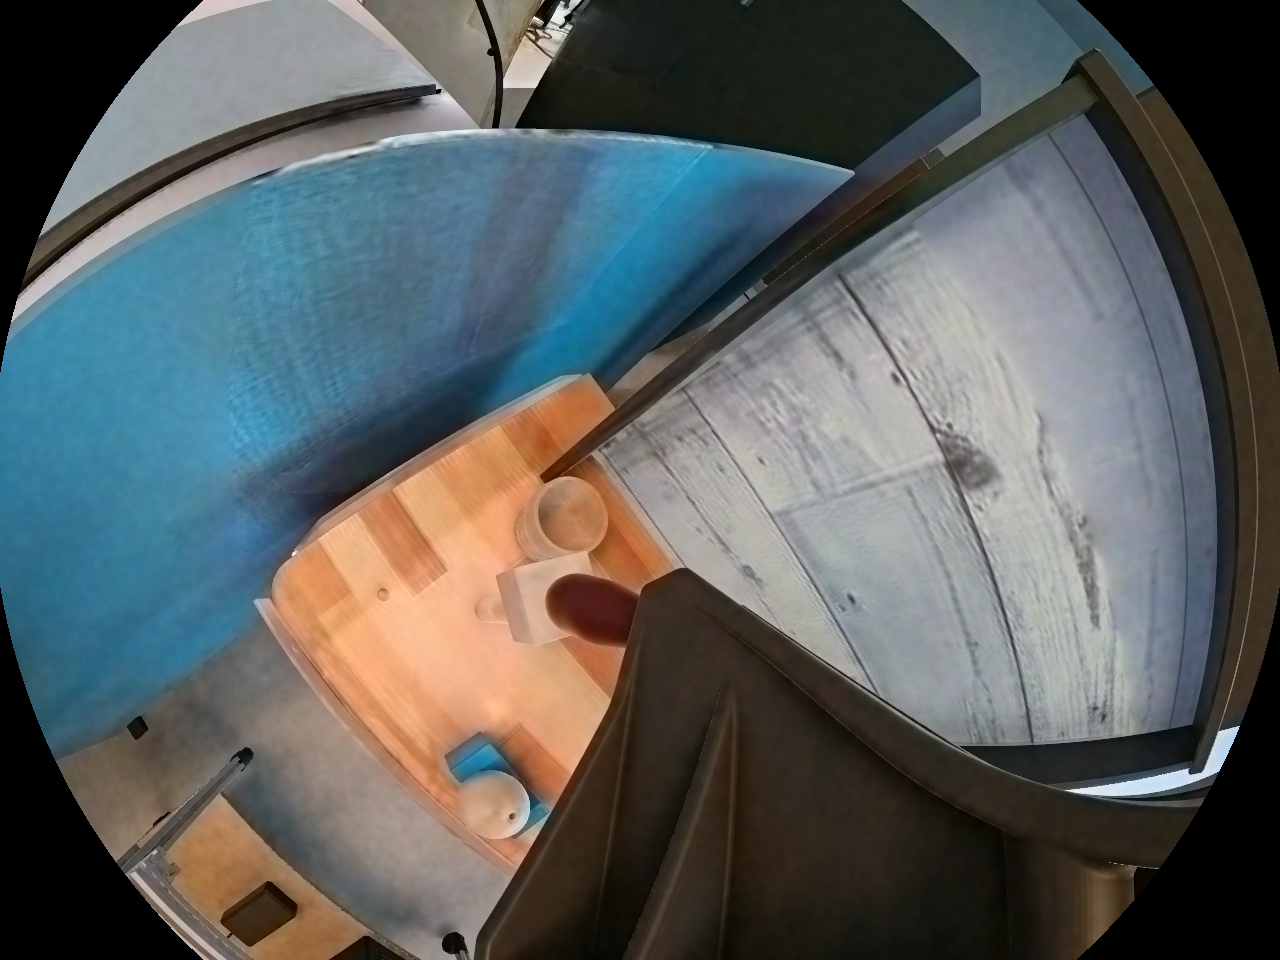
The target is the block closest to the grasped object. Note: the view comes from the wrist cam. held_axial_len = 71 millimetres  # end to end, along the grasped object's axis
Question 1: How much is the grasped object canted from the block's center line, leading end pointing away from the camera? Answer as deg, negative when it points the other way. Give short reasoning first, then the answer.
Leading end at [567, 600]
30 mm back along its center line: [619, 618]
If it were straight, that would be at [610, 595]
The difference has a component of 6.5 px away from the camera
At about 3.53 px/mm, that's 6.5 / 3.53 = 1.8 mm
Its rear end leans asin(1.8 / 30) = 3° that way, so its leading end points towards the camera
Final answer: -3

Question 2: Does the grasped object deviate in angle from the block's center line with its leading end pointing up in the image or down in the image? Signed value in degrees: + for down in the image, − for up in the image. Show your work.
Leading end at [567, 600]
30 mm back along its center line: [619, 618]
If it were straight, that would be at [610, 595]
The difference has a component of 23.7 px down in the image
At about 3.92 px/mm, that's 23.7 / 3.92 = 6.0 mm
Its rear end leans asin(6.0 / 30) = 12° that way, so its leading end points up in the image
Final answer: -12

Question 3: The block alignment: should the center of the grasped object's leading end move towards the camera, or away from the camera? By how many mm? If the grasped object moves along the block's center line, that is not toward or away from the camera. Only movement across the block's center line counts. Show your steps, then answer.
Leading end at [567, 600], block at [562, 596]
Gap along the axis ≈ 15.4 mm
Pushed straight on, it lands at [550, 602]
Its miss has a component of 12.0 px towards the camera
Scale that way ≈ 2.72 px/mm
Offset = 12.0 / 2.72 = 4.4 mm
Final answer: 4.4 mm away

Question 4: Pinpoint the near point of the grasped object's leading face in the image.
[543, 603]

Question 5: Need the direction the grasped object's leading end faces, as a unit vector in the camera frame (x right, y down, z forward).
[-0.58, 0.08, 0.81]

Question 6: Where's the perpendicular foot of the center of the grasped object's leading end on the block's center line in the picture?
[579, 594]

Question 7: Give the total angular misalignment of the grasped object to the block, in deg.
12
